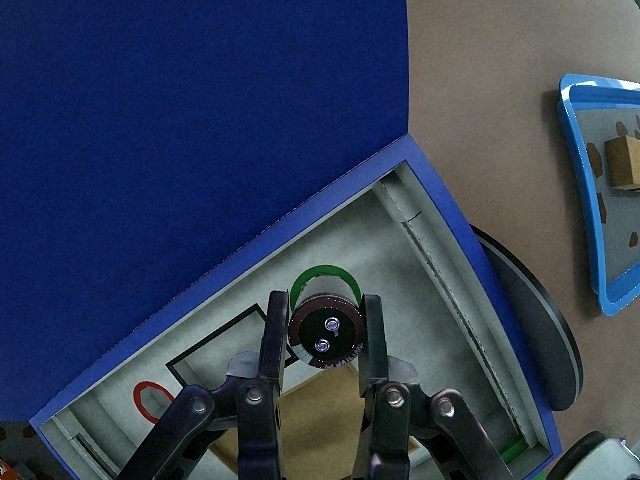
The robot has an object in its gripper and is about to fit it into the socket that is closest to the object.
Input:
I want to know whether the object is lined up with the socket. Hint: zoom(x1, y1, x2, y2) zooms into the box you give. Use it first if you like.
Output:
zoom(250, 220, 390, 360)
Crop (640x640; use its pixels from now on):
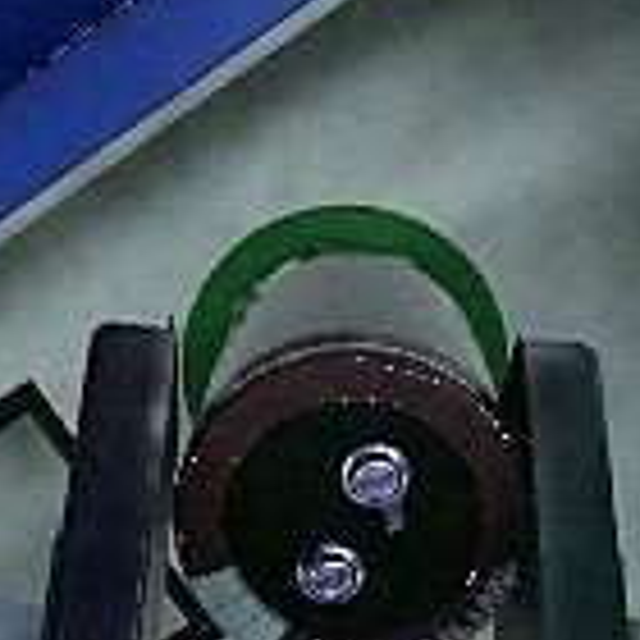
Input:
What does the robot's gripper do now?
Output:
Swing the object's tail end 2.2° toward the top of the picture, pivoting on its leading end. Shift the object 4.0 mm toward the bottom of the picture. Then push it straight in.
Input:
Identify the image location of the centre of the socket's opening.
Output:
[344, 367]
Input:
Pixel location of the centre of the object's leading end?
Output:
[350, 378]
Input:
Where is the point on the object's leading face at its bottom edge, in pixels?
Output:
[349, 499]
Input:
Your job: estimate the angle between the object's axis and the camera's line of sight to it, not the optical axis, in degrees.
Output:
15.9°
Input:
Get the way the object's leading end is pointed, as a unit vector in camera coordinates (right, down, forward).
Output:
[0.02, -0.06, 1.00]
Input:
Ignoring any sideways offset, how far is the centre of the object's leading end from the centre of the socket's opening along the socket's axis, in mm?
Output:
Hard to tell when looking along the axis: probably 9 to 28 mm. A look from the side would settle it.
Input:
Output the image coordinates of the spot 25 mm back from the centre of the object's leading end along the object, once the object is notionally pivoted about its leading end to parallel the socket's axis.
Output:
[357, 438]
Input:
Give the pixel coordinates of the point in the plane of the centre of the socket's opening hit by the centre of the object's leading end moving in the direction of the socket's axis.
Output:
[345, 338]
